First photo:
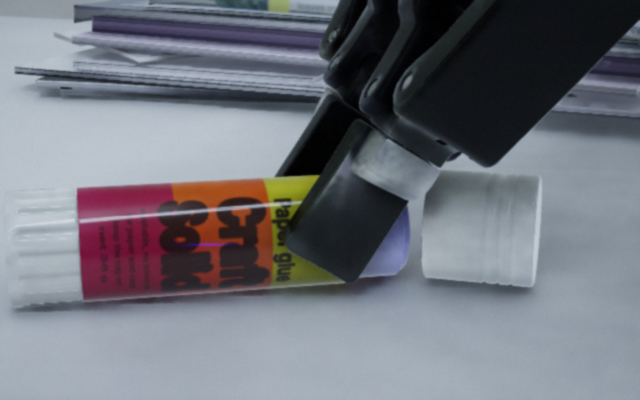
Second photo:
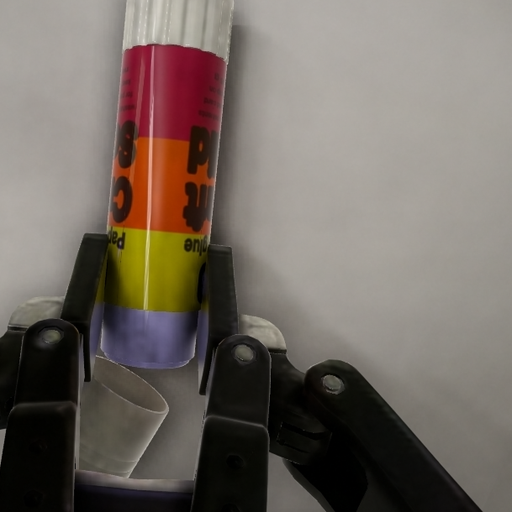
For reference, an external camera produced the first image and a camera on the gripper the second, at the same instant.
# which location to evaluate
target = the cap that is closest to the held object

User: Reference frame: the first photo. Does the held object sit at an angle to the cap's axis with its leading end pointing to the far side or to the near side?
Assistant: Far side
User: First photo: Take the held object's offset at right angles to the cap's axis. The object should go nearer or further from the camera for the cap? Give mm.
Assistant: Nearer, 2 mm.
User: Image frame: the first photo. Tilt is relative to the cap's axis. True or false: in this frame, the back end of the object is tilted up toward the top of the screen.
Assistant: False
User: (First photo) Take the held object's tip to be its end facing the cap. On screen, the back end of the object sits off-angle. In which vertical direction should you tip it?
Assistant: Up
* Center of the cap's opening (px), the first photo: (429, 223)
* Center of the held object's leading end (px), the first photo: (398, 224)
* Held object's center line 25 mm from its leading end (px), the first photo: (307, 230)
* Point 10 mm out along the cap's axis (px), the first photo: (393, 220)
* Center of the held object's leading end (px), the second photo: (146, 357)
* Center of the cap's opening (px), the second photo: (125, 382)
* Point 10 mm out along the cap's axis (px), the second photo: (144, 353)
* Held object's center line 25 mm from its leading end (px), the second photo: (155, 271)
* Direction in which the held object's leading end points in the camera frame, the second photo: [-0.09, 0.99, 0.04]
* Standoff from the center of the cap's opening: 9 mm
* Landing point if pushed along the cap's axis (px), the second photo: (130, 384)
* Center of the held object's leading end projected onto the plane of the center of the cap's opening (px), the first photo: (430, 227)
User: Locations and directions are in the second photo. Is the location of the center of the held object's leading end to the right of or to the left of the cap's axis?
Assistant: Right
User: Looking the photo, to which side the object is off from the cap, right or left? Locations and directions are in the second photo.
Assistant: Right
